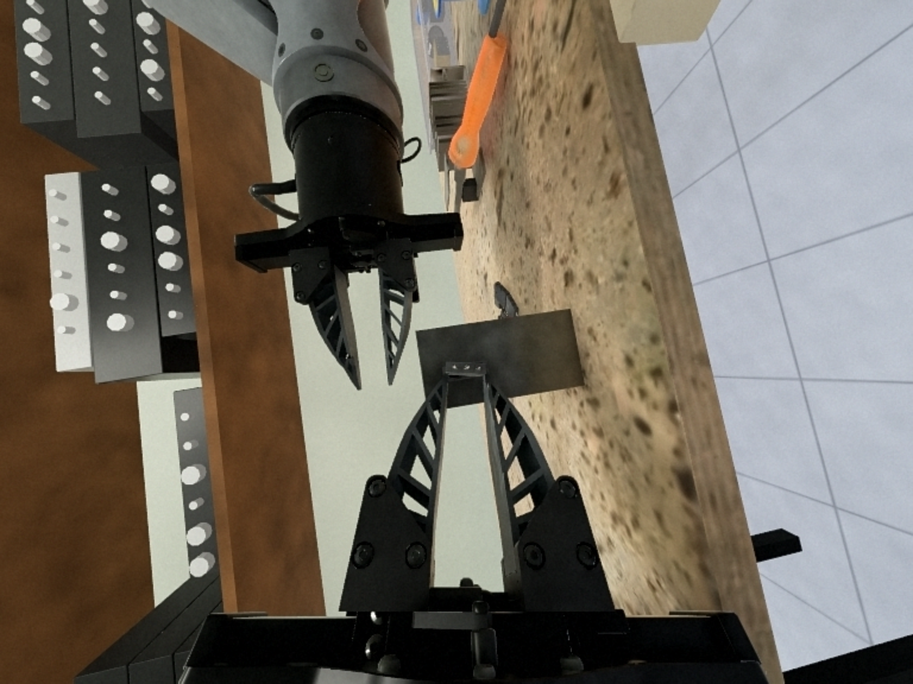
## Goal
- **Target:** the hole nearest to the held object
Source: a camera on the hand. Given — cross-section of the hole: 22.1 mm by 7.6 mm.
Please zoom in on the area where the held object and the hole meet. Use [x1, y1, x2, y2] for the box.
[410, 310, 530, 430]
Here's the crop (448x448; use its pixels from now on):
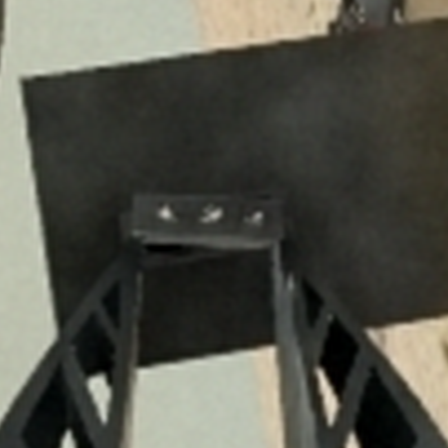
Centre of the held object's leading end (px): [201, 229]
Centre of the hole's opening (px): [207, 228]
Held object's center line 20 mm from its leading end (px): [207, 219]
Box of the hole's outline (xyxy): [136, 194, 278, 262]
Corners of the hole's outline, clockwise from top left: [136, 215], [271, 194], [278, 240], [143, 262]
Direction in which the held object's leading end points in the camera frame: [-0.01, 0.17, 0.99]
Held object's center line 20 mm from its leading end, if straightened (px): [216, 232]
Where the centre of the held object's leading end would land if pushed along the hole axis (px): [196, 227]
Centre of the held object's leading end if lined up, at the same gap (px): [214, 229]

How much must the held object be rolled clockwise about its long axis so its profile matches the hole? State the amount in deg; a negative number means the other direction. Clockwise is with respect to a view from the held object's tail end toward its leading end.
-12

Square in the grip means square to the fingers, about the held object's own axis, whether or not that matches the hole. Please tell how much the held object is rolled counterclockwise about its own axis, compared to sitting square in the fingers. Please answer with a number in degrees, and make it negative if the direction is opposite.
-2

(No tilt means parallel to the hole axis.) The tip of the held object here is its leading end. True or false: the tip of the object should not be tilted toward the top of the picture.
False

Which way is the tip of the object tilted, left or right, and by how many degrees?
Right, 4 degrees

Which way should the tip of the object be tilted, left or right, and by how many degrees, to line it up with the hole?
Left, 4 degrees
